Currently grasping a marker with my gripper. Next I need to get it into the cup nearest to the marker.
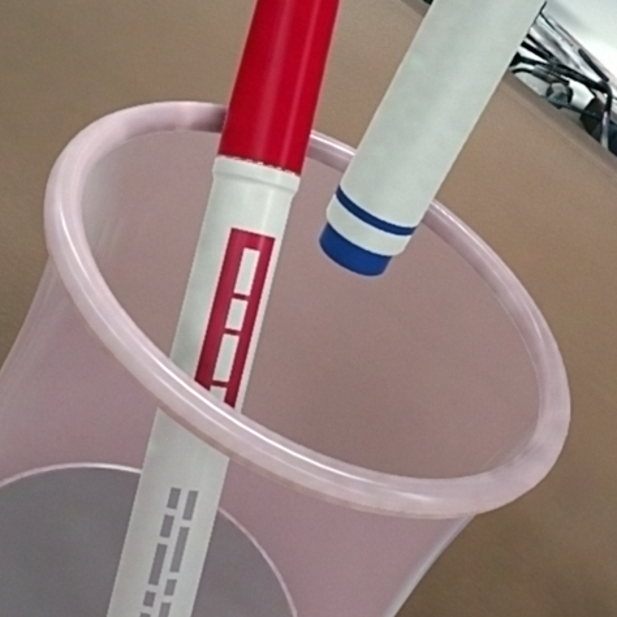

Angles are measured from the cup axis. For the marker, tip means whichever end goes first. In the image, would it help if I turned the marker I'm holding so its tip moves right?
No
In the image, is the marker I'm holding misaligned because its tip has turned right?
Yes
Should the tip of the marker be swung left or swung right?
It should be swung left.
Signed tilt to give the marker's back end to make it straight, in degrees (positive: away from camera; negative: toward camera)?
-7.6°
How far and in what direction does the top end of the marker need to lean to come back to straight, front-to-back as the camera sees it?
7.6° toward the camera
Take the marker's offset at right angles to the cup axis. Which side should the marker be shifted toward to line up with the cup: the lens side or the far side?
the far side
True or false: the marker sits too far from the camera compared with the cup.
False
